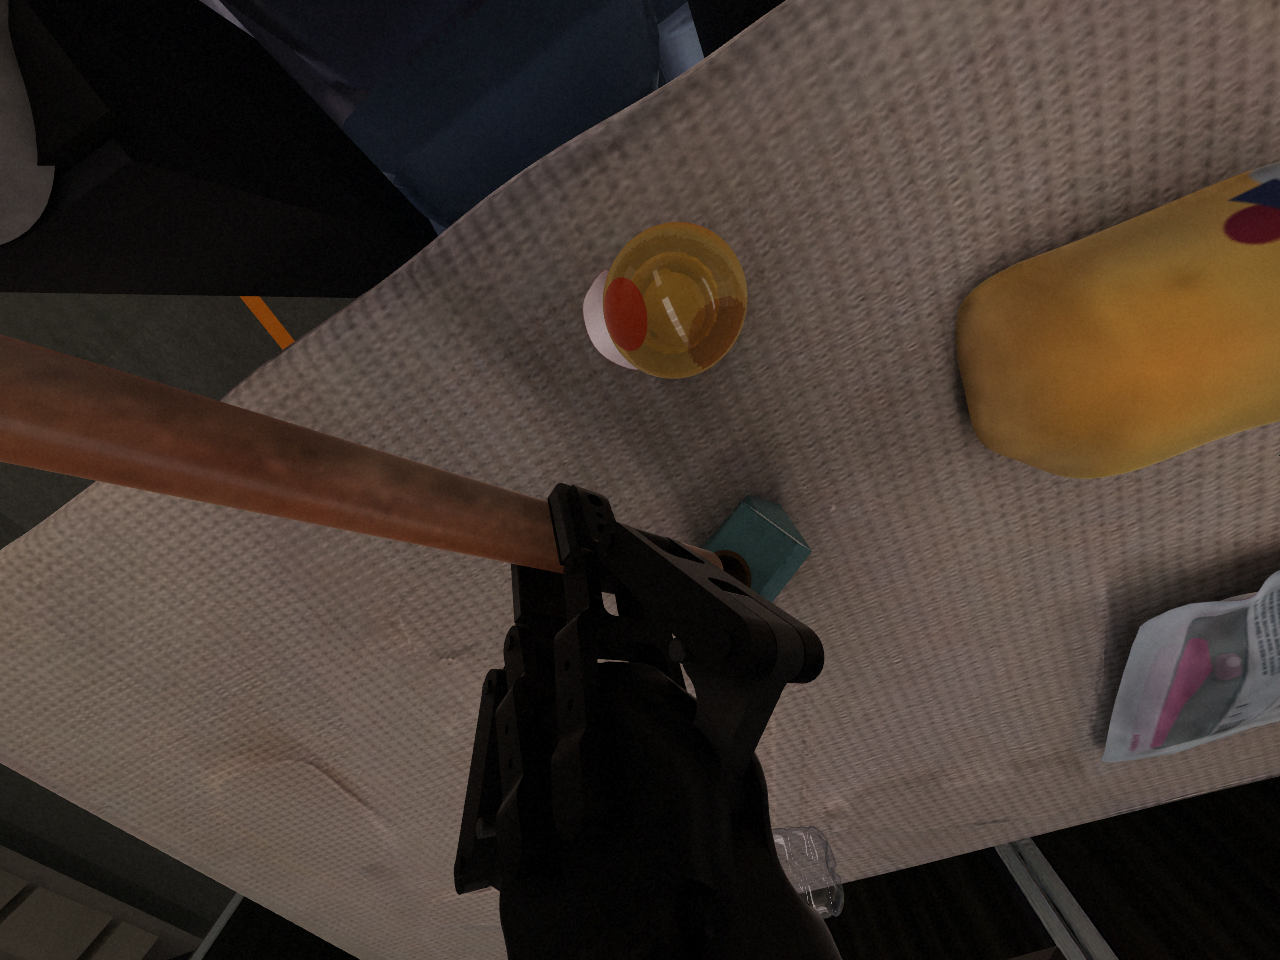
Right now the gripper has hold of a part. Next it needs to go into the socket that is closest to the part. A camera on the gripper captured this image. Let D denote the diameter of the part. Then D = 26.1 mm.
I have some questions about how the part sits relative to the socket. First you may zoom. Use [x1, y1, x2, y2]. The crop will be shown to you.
[670, 510, 770, 610]
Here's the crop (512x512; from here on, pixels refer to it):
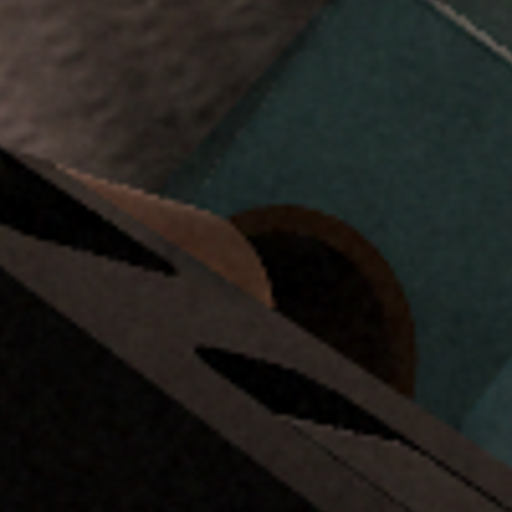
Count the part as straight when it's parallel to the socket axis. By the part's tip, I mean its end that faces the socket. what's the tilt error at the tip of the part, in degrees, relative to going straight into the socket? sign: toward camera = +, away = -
+12°
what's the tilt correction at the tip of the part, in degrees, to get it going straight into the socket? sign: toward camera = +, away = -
-12°
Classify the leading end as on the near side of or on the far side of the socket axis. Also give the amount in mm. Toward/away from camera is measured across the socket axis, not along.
3 mm to the far side
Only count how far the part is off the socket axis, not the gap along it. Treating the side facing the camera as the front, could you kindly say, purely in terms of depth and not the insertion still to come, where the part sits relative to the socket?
Behind it
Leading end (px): [178, 337]
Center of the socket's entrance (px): [273, 357]
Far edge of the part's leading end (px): [92, 312]
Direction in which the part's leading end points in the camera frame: [0.77, 0.30, 0.56]
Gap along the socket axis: 14 mm
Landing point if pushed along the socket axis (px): [244, 355]
